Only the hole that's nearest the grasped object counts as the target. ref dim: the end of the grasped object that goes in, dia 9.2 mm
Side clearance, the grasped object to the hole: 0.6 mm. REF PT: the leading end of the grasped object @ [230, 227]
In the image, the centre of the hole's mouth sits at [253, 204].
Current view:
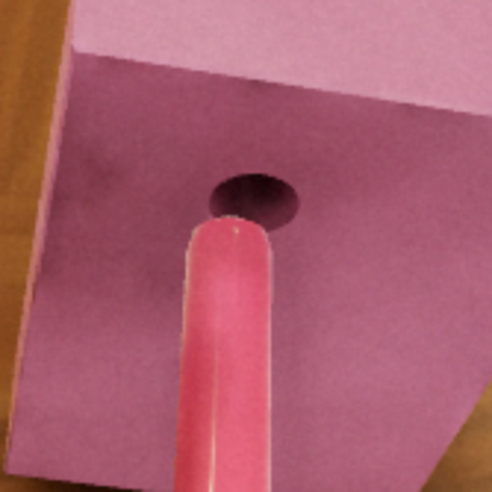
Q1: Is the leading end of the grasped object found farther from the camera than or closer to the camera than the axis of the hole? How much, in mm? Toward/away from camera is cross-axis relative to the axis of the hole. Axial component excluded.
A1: Closer, 8.8 mm
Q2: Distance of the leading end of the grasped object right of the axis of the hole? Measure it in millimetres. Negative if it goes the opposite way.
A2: -2.5
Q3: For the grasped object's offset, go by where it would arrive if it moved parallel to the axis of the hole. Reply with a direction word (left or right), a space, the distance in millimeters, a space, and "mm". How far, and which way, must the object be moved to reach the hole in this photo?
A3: right 2.5 mm
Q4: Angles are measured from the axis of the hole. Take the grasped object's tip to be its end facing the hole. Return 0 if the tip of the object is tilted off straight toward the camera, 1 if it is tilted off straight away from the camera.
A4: 0
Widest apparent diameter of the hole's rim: 91 px
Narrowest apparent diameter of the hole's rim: 59 px
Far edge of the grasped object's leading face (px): [229, 245]
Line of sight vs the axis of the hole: 50 deg
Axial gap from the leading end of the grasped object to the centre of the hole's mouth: 10.5 mm
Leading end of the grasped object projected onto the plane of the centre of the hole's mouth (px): [232, 150]
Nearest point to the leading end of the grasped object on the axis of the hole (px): [252, 278]
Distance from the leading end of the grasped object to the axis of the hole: 9.2 mm
